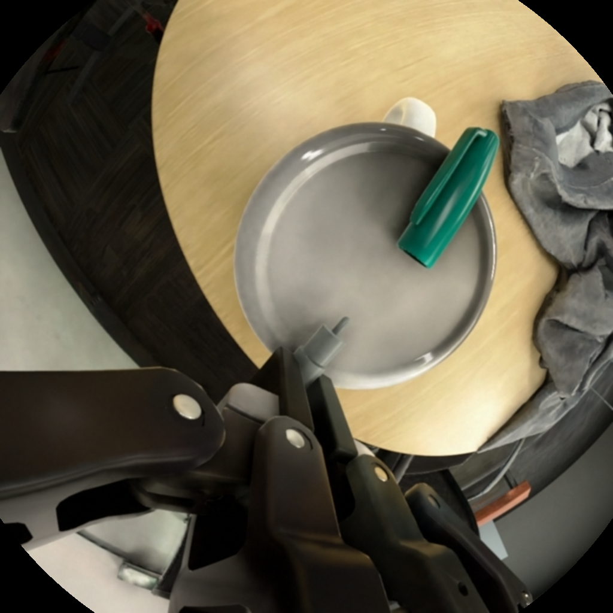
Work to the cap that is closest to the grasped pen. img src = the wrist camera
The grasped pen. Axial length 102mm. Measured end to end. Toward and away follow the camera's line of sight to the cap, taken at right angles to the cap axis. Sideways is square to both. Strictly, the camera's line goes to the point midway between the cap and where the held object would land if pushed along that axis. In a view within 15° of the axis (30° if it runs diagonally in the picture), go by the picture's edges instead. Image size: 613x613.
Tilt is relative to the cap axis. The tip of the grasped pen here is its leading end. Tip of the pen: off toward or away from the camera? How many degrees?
Away, 10.6°
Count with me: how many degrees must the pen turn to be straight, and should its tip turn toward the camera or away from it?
10.6 degrees, toward the camera.
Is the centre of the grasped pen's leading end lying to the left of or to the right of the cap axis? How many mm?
Left, 4.8 mm
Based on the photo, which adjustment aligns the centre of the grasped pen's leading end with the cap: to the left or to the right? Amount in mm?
Right, 4.8 mm
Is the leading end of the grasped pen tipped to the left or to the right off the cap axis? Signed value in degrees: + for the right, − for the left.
3.2
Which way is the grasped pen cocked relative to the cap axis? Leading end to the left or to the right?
Right
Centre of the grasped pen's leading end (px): [348, 317]
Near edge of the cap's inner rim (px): [414, 255]
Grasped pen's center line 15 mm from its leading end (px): [317, 353]
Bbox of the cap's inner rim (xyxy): [398, 245, 427, 268]
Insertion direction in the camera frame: [0.54, -0.78, -0.31]
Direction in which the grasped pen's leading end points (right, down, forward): [0.63, -0.76, -0.15]
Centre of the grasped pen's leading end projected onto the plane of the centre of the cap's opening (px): [399, 247]
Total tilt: 11.0°
